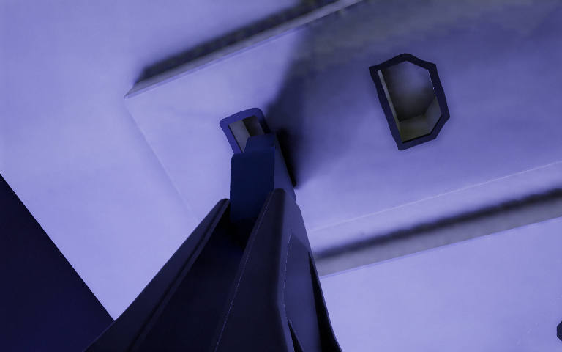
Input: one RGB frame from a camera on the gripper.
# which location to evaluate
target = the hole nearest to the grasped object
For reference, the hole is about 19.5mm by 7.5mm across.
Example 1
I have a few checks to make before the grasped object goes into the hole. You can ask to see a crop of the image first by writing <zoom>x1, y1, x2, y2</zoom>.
<zoom>170, 80, 330, 240</zoom>
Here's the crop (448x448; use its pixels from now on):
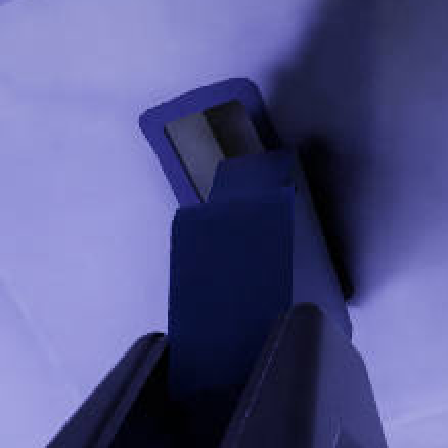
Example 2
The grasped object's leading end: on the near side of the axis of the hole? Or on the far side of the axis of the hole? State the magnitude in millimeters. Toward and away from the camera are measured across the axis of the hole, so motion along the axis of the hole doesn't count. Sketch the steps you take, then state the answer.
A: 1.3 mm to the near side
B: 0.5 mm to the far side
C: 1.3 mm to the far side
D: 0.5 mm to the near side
Leading end at (287, 247), hole at (247, 208)
Gap along the axis ≈ 2.2 mm
Pushed straight in, it lands at (290, 234)
Its miss has a component of 13.5 px to the far side
Scale that way ≈ 10.1 px/mm
Offset = 13.5 / 10.1 = 1.3 mm
=> C
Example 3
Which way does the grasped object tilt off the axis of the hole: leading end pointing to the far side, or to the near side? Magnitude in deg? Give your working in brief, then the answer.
Leading end at (287, 247)
10 mm back along its center line: (272, 314)
If it were straight, that would be at (271, 311)
The difference has a component of 2.2 px to the far side
At about 10.55 px/mm, that's 2.2 / 10.55 = 0.2 mm
Its back end leans asin(0.2 / 10) = 1° that way, so its leading end points to the near side
=> 1 deg to the near side
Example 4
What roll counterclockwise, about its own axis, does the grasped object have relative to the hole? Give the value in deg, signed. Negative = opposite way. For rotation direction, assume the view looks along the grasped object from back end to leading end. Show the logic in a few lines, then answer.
Across its leading end, its midline runs from (250, 254) to (325, 240)
Matched to the hole, that would run from (251, 258) to (323, 235)
So it's rolled about 8° clockwise
=> -8
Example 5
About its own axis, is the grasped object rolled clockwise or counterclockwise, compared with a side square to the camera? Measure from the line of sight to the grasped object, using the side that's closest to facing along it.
Counterclockwise
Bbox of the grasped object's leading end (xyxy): [217, 145, 353, 341]
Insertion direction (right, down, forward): [0.11, -0.52, 0.85]
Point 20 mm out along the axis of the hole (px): (207, 339)
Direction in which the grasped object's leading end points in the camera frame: [0.10, -0.54, 0.84]
